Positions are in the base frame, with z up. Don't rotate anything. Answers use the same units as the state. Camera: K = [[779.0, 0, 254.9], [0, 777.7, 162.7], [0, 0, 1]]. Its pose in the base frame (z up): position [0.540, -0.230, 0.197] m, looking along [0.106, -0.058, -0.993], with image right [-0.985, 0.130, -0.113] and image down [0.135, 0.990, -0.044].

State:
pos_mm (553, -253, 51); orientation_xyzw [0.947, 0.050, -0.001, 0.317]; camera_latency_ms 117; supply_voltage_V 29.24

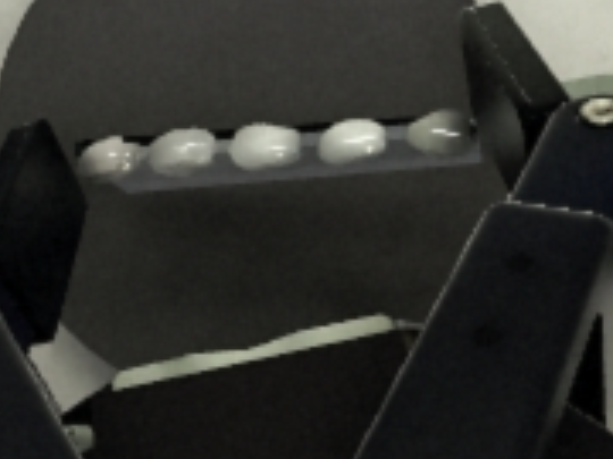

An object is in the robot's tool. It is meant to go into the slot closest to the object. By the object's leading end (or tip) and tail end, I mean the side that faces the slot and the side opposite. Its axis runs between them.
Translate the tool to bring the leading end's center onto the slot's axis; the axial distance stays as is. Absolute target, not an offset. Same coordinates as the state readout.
(564, -263, 51)
